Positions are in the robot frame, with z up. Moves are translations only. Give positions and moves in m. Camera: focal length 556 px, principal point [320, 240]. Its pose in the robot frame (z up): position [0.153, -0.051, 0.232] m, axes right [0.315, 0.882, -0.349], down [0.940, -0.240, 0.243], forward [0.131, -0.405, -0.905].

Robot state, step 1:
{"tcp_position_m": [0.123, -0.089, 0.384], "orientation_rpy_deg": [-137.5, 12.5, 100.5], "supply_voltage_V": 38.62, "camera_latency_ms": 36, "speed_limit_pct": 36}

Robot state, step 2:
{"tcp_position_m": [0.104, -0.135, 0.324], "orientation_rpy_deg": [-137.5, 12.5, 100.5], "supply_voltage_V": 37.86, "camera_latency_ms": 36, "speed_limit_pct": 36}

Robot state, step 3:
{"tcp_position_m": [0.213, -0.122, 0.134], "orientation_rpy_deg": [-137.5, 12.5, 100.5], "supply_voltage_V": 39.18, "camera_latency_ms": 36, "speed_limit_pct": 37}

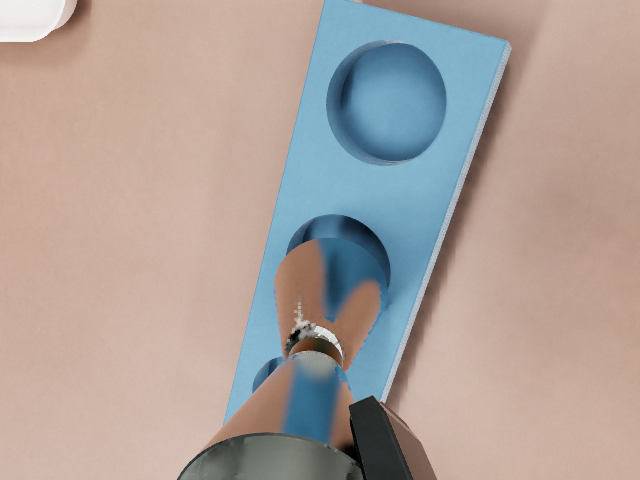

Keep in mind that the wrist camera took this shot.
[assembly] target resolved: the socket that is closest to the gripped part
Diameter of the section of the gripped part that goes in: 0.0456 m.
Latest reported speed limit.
37%
